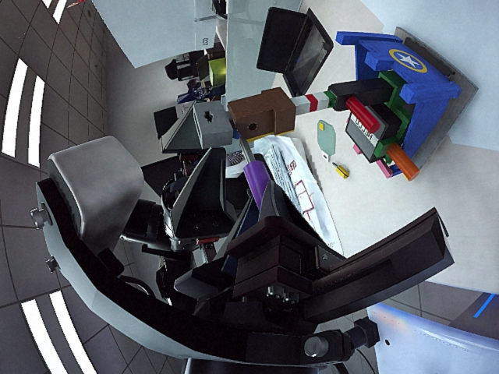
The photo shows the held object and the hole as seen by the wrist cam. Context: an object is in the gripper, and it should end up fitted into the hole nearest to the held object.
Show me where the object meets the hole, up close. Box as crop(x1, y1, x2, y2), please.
crop(190, 90, 290, 190)
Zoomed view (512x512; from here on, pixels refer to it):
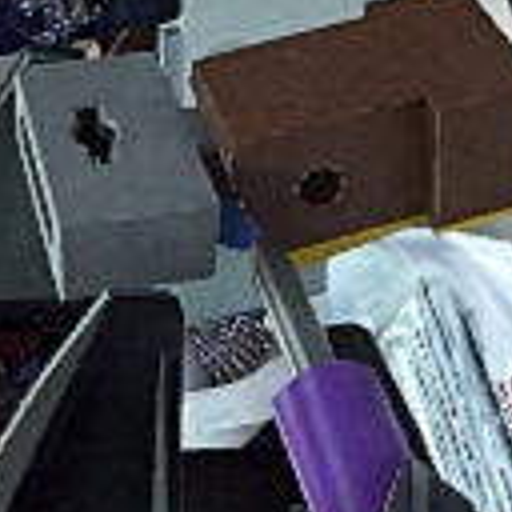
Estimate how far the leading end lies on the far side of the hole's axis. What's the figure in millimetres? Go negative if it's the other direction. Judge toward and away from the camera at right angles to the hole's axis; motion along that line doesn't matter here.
0.7
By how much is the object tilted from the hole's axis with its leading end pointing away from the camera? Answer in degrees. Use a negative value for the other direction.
-4
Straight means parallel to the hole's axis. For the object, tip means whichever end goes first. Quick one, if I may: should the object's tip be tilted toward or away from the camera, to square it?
Away
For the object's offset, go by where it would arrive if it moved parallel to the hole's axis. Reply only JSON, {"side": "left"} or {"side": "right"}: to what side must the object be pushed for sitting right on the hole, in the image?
{"side": "right"}
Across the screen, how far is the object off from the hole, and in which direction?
12.3 mm to the left
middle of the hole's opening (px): [321, 189]
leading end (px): [261, 243]
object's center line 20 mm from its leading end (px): [301, 339]
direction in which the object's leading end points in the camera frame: [-0.32, -0.83, 0.46]
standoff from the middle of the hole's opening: 4.3 mm
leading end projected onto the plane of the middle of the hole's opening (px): [253, 225]
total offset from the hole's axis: 12.3 mm
